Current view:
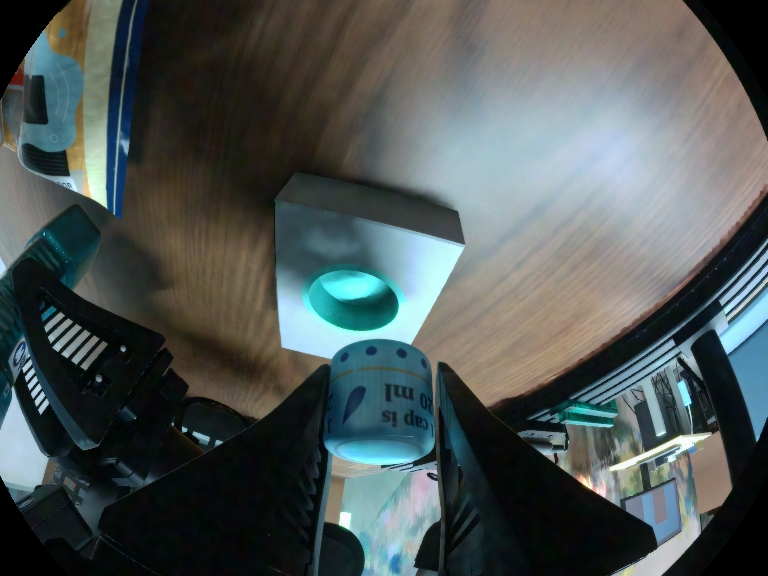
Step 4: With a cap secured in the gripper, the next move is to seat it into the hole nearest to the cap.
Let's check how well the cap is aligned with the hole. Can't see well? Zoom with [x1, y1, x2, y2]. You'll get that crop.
[230, 240, 540, 550]
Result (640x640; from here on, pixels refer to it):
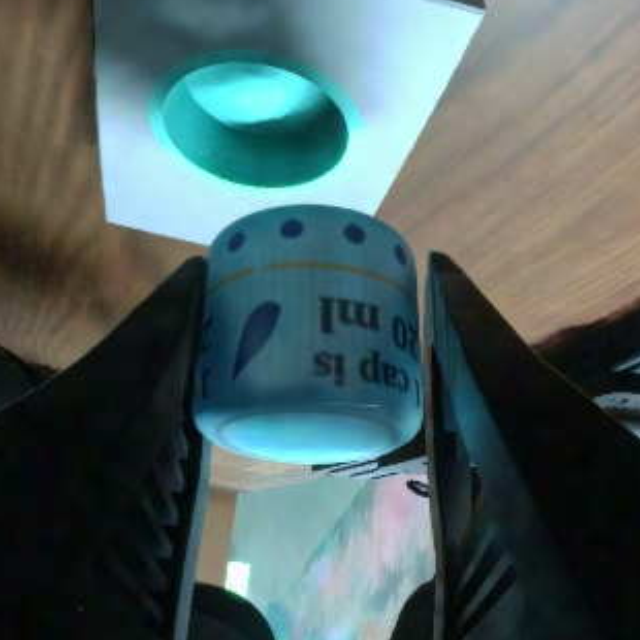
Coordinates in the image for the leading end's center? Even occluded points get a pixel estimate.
(310, 264)
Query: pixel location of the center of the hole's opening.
(254, 132)
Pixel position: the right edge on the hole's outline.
(347, 146)
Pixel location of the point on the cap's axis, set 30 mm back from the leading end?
(306, 439)
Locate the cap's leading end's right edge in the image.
(410, 272)
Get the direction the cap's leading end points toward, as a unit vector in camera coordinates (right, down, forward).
[0.01, -0.65, 0.76]
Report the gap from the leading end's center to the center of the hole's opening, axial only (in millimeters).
29.0 mm
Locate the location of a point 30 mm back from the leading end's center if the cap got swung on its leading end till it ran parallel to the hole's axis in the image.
(291, 443)
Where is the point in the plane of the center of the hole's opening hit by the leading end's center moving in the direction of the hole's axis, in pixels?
(324, 132)
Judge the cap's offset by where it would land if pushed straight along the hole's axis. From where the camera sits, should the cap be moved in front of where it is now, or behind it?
behind
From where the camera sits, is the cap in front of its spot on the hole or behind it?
in front
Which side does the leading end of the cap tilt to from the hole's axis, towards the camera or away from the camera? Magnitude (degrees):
away, 5.9°
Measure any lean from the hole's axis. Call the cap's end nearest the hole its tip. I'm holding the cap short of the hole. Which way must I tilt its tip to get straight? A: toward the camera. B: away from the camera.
A
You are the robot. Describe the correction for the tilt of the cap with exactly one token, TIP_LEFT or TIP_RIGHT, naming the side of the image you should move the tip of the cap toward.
TIP_RIGHT
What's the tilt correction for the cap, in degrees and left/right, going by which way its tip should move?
3.6° right
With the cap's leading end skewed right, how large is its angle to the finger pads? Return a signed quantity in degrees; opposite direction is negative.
-0.3
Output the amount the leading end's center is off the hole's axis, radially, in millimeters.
14.0 mm
